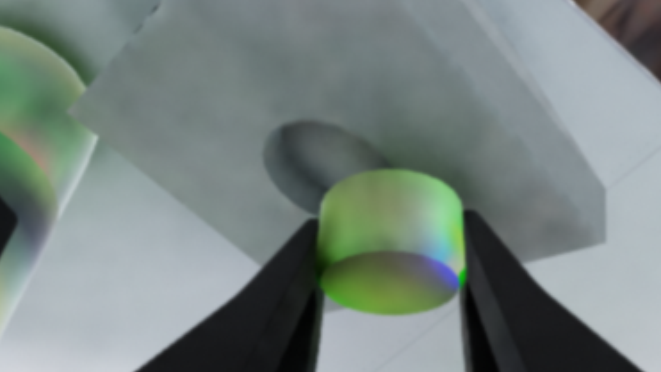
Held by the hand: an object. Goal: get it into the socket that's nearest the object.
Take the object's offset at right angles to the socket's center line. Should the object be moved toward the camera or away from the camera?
away from the camera
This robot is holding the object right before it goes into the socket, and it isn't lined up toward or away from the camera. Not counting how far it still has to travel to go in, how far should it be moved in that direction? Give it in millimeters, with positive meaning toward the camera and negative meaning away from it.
-8.9 mm
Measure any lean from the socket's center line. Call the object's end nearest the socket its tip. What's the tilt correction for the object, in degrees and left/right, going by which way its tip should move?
16° right
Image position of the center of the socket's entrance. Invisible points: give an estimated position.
(329, 176)
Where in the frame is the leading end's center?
(391, 213)
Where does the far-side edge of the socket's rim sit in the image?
(315, 215)
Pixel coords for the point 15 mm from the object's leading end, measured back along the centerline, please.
(390, 276)
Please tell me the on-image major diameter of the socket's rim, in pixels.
146 px
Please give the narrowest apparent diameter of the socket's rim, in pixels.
92 px
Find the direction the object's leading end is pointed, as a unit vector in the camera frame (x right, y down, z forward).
[0.02, -0.76, 0.65]
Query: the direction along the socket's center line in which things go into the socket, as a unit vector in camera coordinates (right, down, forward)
[0.28, -0.66, 0.70]
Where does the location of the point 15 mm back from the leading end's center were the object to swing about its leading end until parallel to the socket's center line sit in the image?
(370, 270)
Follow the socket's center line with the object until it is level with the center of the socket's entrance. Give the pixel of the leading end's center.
(403, 182)
